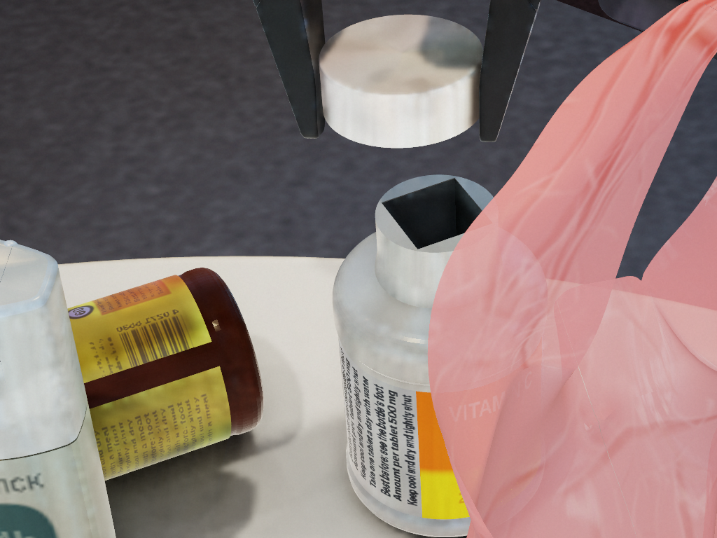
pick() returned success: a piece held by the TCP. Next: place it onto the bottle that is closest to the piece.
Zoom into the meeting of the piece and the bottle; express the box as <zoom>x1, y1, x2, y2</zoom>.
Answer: <zoom>240, 0, 570, 330</zoom>
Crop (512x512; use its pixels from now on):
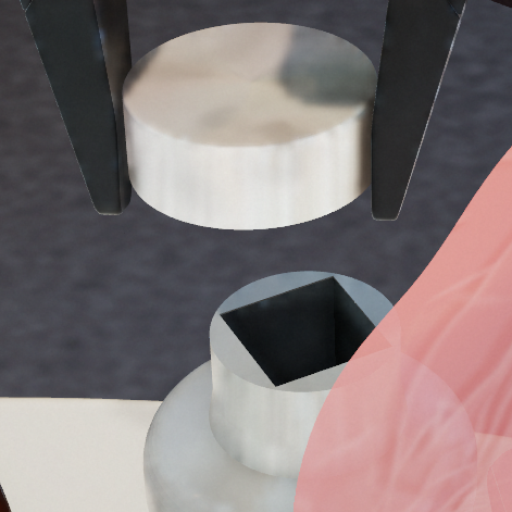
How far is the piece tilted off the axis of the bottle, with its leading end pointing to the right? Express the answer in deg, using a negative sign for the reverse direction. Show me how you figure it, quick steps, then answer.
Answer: Leading end at (253, 162)
10 mm back along its center line: (250, 106)
If it were straight, that would be at (251, 109)
The difference has a component of 0.3 px to the left
At about 6.46 px/mm, that's 0.3 / 6.46 = 0.0 mm
Its rear end leans asin(0.0 / 10) = 0° that way
Answer: 0
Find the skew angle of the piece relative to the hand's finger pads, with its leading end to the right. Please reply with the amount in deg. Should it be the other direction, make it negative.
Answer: 0
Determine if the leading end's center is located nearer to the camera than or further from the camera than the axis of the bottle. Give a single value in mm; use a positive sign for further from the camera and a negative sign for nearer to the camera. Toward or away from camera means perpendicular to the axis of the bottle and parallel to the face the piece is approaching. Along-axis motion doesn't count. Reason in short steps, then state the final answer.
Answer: Leading end at (253, 162), bottle at (304, 330)
Gap along the axis ≈ 30.3 mm
Pushed straight on, it lands at (261, 312)
Its miss has a component of 19.6 px further from the camera
Scale that way ≈ 3.86 px/mm
Offset = 19.6 / 3.86 = 5.1 mm
Answer: 5.1
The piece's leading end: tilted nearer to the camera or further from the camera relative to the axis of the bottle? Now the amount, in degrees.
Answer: 5 degrees nearer
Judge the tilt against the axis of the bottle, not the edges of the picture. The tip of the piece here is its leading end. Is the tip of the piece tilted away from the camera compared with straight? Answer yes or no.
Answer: no
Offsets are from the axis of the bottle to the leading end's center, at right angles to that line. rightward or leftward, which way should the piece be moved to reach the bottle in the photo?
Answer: rightward
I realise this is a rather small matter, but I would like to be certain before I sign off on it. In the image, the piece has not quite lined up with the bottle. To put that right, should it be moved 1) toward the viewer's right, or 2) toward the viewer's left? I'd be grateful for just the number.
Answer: 1
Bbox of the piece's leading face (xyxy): [128, 99, 379, 229]
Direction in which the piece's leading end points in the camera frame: [0.06, 0.81, 0.59]
